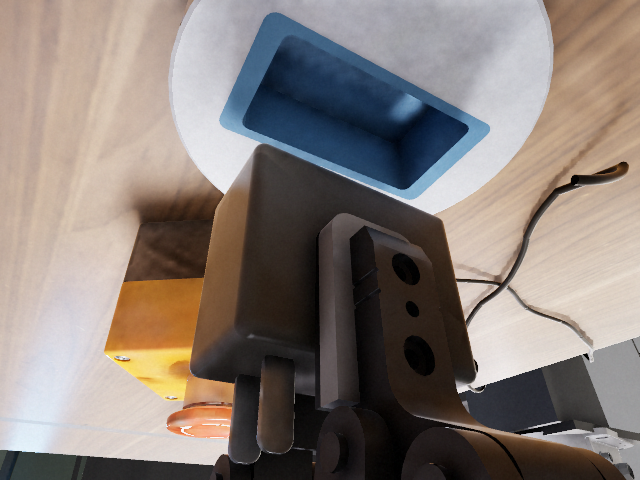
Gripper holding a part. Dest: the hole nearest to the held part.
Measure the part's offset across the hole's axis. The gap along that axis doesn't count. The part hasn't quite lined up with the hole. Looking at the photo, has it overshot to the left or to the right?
It has overshot to the left.
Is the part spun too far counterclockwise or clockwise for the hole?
Clockwise
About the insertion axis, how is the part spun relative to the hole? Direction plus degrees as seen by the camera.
CW 2.3°
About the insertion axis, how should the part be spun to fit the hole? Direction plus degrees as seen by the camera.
CCW 2.3°
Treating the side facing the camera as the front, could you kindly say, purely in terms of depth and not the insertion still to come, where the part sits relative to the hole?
Behind it
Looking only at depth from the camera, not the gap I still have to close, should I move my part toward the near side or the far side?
Toward the near side.
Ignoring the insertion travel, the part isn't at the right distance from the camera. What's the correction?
Bring it closer to the camera.
